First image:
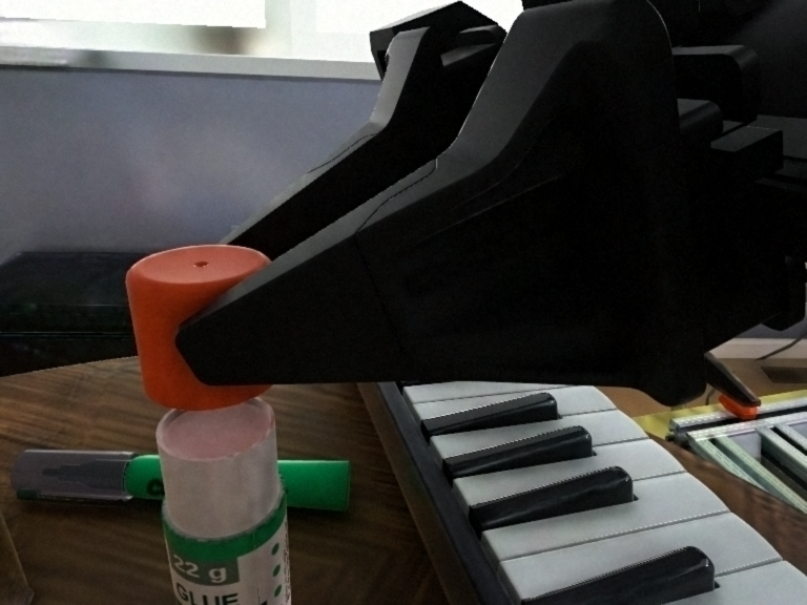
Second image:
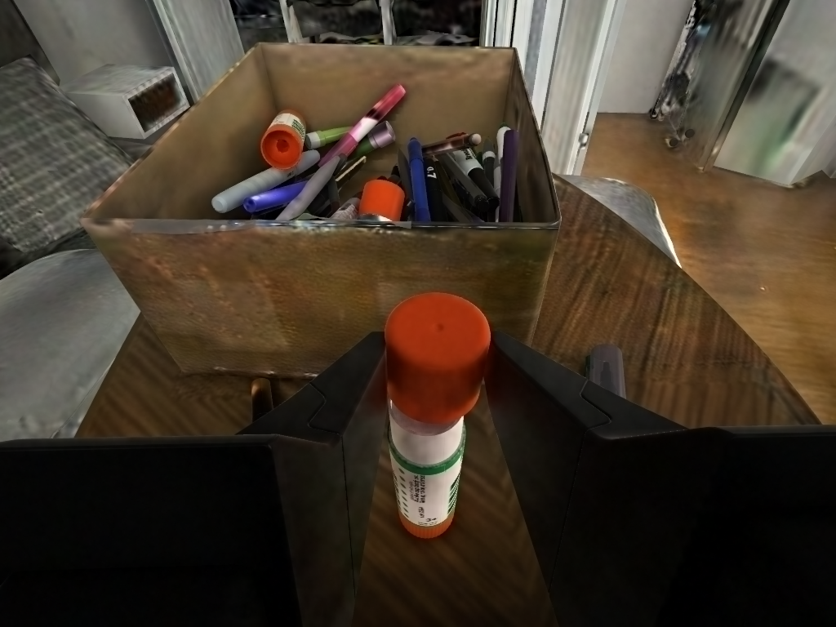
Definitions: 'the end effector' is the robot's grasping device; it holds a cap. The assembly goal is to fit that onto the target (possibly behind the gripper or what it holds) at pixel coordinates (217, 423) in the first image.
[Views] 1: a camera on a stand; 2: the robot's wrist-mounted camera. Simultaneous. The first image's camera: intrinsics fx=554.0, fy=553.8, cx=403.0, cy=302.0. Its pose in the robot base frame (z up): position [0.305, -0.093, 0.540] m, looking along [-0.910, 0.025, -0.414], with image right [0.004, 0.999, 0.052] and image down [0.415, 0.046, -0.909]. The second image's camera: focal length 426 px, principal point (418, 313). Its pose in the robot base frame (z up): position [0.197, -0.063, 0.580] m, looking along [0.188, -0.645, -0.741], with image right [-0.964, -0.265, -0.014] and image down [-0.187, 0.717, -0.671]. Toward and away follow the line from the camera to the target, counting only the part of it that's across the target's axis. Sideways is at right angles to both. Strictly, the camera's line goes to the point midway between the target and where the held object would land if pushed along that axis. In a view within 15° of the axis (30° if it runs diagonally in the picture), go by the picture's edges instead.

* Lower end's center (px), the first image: (215, 374)
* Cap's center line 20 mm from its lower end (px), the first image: (203, 280)
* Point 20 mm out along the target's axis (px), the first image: (207, 336)
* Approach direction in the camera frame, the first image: [-0.05, 0.91, 0.41]
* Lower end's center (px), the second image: (433, 382)
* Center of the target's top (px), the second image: (426, 400)
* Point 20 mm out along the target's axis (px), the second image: (426, 360)
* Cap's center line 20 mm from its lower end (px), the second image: (437, 335)
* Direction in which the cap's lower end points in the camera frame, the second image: [-0.02, 0.69, 0.73]
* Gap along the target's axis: 10 mm
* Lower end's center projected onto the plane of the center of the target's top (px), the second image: (433, 401)
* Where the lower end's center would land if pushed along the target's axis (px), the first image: (219, 417)

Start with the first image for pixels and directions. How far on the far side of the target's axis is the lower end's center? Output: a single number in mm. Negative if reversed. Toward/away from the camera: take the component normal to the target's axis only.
2

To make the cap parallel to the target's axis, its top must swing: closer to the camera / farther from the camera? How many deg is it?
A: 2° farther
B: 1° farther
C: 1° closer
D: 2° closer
D

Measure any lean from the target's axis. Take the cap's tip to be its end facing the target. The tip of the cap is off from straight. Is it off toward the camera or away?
toward

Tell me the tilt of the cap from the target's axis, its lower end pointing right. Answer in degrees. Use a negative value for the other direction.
1

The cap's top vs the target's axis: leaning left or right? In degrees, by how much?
Left, 1°
